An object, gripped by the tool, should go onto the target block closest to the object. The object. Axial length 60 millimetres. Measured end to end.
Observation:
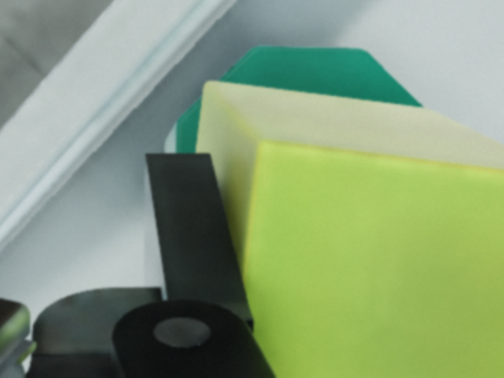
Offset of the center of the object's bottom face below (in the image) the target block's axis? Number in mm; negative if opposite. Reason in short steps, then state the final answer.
Leading end at (304, 206), target block at (311, 180)
Gap along the axis ≈ 16.4 mm
Pushed straight on, it lands at (289, 209)
Its miss has a component of 28.6 px down in the image
Scale that way ≈ 7.37 px/mm
Offset = 28.6 / 7.37 = 3.9 mm
Final answer: +3.9
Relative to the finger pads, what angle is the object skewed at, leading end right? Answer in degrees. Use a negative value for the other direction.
+1
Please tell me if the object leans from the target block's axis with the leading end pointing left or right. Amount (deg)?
1° left
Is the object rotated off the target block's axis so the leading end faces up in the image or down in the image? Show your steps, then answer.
Leading end at (304, 206)
50 mm back along its center line: (383, 296)
If it were straight, that would be at (371, 191)
The difference has a component of 104.7 px down in the image
At about 10.7 px/mm, that's 104.7 / 10.7 = 9.8 mm
Its back end leans asin(9.8 / 50) = 11° that way, so its leading end points up in the image
Final answer: Up
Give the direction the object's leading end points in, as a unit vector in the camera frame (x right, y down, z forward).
[0.00, 0.06, 1.00]
